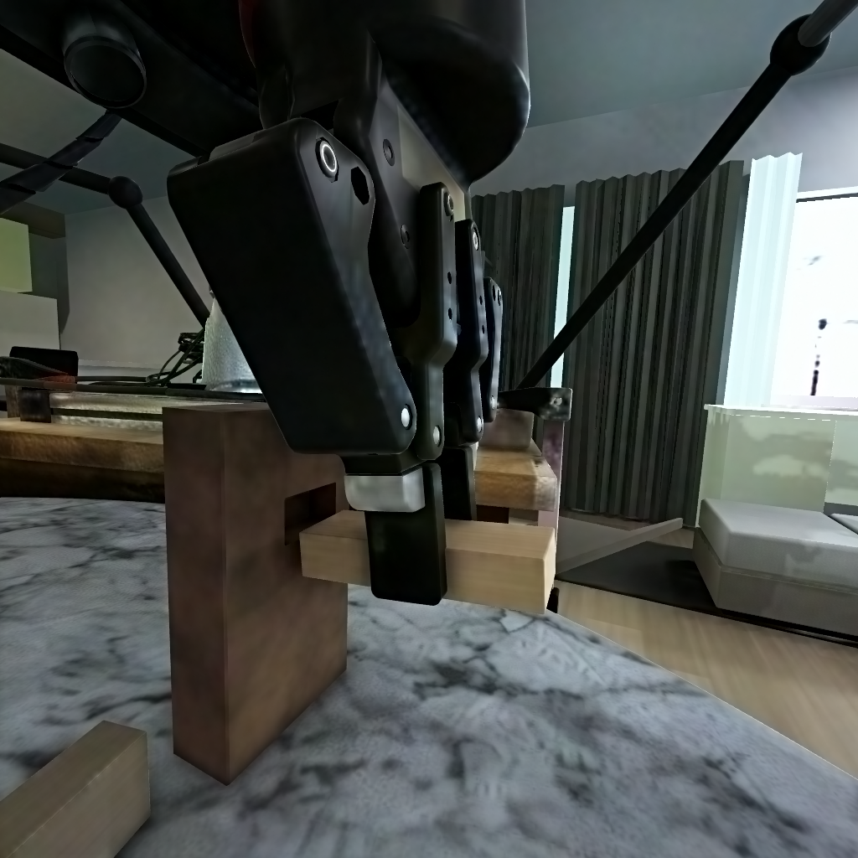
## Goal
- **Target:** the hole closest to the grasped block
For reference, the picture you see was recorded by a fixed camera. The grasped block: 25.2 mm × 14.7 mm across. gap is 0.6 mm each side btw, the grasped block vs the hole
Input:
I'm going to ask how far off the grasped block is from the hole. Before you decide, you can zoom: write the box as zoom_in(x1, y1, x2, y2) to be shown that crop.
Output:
zoom_in(220, 360, 630, 770)
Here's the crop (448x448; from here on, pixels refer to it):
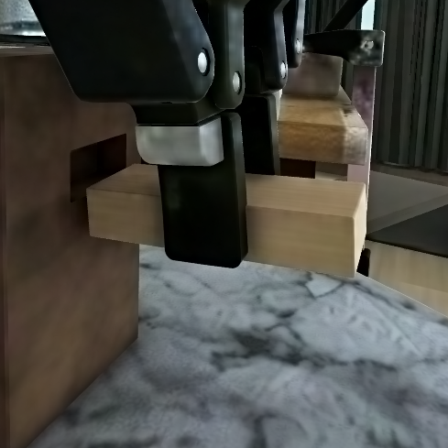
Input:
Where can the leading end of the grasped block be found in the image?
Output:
(113, 197)
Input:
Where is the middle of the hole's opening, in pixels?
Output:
(100, 165)
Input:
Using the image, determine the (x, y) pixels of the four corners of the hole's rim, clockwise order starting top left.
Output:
(70, 150), (126, 132), (125, 177), (70, 203)
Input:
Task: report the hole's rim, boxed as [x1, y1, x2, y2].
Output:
[70, 132, 126, 203]
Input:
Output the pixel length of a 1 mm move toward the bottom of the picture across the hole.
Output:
3.2
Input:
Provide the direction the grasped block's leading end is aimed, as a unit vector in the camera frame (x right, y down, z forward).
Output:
[-0.92, 0.00, 0.38]
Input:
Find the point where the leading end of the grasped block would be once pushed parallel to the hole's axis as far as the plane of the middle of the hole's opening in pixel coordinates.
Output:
(99, 193)
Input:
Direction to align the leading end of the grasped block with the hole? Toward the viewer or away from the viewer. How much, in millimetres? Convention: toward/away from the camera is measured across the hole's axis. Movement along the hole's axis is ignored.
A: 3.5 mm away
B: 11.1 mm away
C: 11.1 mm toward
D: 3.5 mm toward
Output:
D
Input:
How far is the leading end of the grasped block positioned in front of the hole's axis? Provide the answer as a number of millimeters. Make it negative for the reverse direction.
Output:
-3.5
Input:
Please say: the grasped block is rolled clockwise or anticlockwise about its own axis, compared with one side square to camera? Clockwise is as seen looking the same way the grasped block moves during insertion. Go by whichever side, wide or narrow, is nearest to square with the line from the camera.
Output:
Anticlockwise
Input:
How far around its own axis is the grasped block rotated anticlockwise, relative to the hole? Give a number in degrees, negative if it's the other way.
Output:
1
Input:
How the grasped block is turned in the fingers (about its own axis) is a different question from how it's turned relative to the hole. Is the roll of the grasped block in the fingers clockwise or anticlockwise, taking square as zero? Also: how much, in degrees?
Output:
Anticlockwise, 1°
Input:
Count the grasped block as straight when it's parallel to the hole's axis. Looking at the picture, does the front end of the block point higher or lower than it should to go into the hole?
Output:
lower
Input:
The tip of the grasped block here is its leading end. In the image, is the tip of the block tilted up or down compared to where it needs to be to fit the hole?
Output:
down
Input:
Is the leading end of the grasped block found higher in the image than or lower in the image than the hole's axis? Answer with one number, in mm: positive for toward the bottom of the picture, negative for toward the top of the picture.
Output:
8.5
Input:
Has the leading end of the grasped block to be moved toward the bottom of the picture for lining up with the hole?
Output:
No
